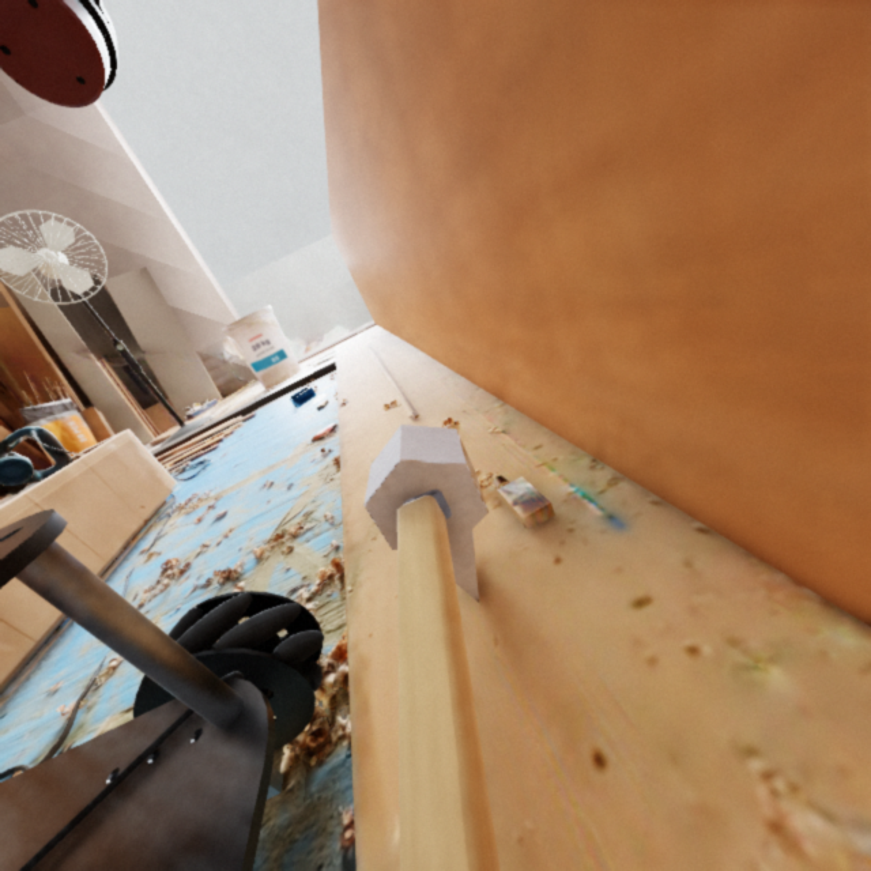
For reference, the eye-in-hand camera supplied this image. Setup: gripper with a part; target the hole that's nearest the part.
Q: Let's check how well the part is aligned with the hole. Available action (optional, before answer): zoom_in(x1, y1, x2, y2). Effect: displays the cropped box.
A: zoom_in(320, 430, 520, 630)
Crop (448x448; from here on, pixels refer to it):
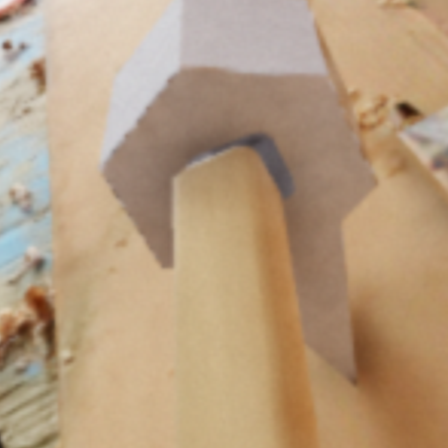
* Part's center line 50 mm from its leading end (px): [244, 380]
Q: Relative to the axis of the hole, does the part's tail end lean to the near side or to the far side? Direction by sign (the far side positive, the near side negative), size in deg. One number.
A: 2.9
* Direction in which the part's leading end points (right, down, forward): [-0.09, -0.47, 0.88]
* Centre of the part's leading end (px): [226, 181]
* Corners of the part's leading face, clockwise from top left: [172, 169], [248, 137], [279, 192], [205, 221]
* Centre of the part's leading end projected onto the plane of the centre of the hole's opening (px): [226, 170]
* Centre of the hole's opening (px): [241, 178]
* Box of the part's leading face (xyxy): [172, 137, 279, 221]
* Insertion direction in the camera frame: [-0.07, -0.42, 0.90]
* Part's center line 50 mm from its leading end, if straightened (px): [237, 370]
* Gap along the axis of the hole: 3.8 mm
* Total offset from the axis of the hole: 4.0 mm
